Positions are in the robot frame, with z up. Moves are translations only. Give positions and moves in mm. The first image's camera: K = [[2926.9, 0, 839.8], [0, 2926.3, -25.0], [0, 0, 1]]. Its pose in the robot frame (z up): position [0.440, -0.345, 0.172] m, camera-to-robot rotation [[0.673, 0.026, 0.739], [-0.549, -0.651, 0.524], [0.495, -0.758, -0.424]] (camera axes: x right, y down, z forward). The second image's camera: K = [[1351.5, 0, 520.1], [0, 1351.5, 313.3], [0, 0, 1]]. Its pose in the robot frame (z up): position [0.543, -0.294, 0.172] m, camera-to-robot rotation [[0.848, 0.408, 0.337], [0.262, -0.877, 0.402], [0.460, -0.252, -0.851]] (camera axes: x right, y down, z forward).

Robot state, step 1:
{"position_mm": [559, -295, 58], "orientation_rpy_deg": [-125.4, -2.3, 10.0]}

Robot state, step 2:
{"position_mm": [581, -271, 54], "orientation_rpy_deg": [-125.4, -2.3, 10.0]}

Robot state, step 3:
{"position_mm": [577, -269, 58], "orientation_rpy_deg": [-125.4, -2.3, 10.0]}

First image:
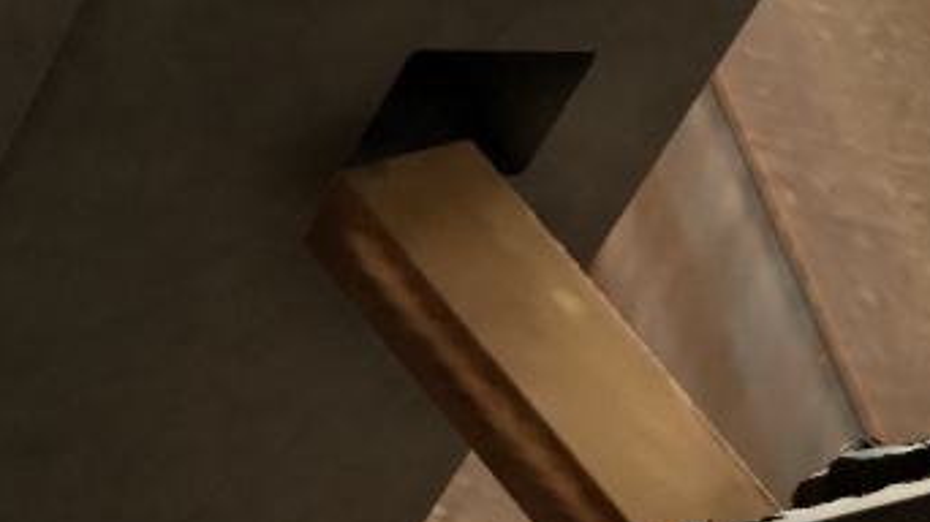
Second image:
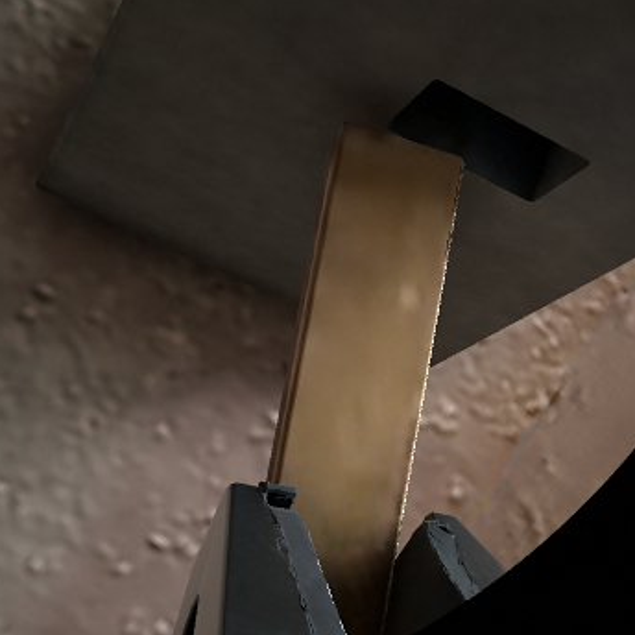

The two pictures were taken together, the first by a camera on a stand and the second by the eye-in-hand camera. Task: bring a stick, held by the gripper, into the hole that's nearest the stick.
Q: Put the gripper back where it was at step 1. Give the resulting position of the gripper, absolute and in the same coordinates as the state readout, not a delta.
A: [559, -295, 58]
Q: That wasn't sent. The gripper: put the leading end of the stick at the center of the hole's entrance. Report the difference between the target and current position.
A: [7, 3, 4]
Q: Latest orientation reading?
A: [-125.4, -2.3, 10.0]
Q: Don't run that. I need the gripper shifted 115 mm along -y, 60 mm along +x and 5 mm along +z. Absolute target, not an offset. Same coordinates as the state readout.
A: [637, -384, 63]
